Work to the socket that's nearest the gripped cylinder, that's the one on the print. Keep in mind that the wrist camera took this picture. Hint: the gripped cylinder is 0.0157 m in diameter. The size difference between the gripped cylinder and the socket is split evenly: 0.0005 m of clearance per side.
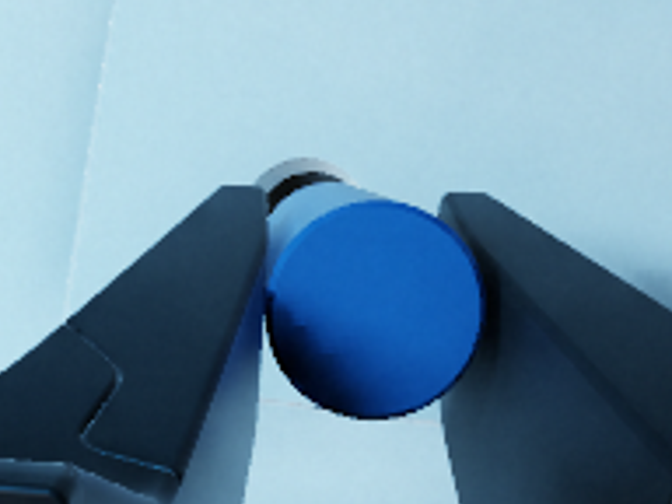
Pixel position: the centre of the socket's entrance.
[304, 221]
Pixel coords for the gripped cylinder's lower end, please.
[330, 253]
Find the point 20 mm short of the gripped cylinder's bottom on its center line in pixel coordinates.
[344, 271]
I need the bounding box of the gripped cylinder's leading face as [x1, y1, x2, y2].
[259, 182, 401, 324]
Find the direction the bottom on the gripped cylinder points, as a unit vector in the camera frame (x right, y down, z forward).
[0.06, 0.08, 1.00]
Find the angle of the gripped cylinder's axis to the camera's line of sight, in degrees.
6
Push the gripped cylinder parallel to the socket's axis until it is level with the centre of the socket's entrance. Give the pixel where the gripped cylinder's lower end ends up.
[342, 266]
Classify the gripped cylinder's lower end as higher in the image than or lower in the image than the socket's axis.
lower
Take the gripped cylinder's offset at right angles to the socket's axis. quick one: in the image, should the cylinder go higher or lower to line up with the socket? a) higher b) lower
a
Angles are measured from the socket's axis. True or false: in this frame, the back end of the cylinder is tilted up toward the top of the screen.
False
